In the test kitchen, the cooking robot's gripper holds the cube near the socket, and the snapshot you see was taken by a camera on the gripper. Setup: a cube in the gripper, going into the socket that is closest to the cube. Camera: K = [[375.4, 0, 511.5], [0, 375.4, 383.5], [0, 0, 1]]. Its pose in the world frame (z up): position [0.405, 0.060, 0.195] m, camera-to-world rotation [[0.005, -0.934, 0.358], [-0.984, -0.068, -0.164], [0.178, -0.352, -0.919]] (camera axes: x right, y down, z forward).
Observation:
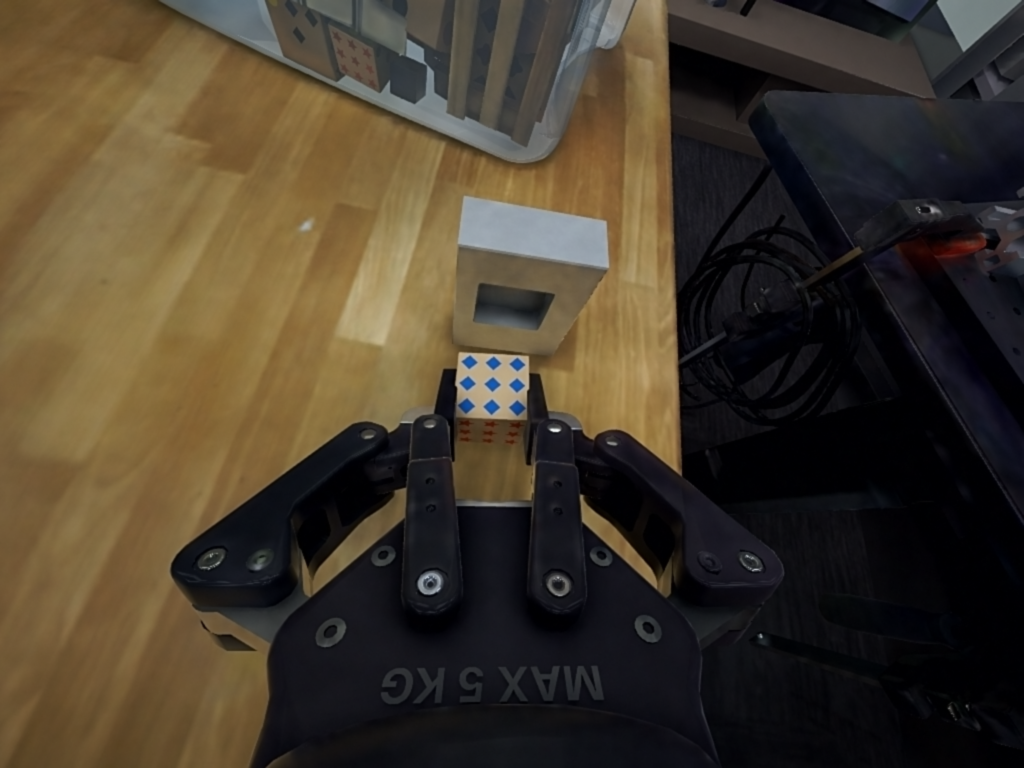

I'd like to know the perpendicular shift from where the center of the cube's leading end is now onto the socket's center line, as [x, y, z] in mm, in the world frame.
[-0.3, -5.9, 6.9]
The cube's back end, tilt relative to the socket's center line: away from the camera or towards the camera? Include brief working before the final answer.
If it were straight, the cube would be seen about 67° from end-on
It's seen about 60° from end-on
Its back end leans 67 - 60 = 7° towards the camera, so its leading end points away from the camera
So: towards
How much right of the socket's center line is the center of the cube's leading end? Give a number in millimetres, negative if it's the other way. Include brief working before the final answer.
Leading end at [493, 369], socket at [511, 309]
Gap along the axis ≈ 28.9 mm
Pushed straight in, it lands at [496, 315]
Its miss has a component of 14.0 px left
Scale that way ≈ 2.09 px/mm
Offset = 14.0 / 2.09 = 6.7 mm
So: -6.7
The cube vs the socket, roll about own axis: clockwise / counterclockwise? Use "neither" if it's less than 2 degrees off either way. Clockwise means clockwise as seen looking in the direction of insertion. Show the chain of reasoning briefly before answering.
Across its leading end, its midline runs from [460, 367] to [525, 371]
Matched to the socket, that would run from [460, 365] to [524, 373]
So it's rolled about 5° counterclockwise
So: counterclockwise
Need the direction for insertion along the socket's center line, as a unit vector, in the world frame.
[1.00, -0.04, 0.00]
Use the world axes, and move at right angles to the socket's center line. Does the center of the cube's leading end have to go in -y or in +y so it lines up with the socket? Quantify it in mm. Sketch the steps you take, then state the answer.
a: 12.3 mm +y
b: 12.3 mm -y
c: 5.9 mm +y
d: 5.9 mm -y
Move right ≈ 6.7 mm, along [-0.04, -0.99, 0.12]
Move away from the camera ≈ -6.2 mm, along [-0.01, -0.12, -0.99]
y: 6.7 × -0.99 + -6.2 × -0.12 = -5.9 mm
So: d
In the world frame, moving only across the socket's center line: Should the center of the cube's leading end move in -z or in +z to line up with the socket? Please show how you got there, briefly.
Move right ≈ 6.7 mm, along [-0.04, -0.99, 0.12]
Move away from the camera ≈ -6.2 mm, along [-0.01, -0.12, -0.99]
z: 6.7 × 0.12 + -6.2 × -0.99 = 6.9 mm
So: +z
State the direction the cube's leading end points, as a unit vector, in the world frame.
[0.99, -0.05, -0.11]
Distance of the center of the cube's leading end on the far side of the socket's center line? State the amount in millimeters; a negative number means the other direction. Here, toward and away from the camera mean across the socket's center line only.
6.2
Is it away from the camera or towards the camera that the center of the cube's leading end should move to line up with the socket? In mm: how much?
6.2 mm towards
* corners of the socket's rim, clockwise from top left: [478, 282], [556, 293], [538, 330], [472, 322]
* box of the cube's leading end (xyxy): [458, 349, 529, 386]
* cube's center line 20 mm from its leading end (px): [490, 409]
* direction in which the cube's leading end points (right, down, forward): [0.04, -0.89, 0.46]
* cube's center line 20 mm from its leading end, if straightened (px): [490, 411]
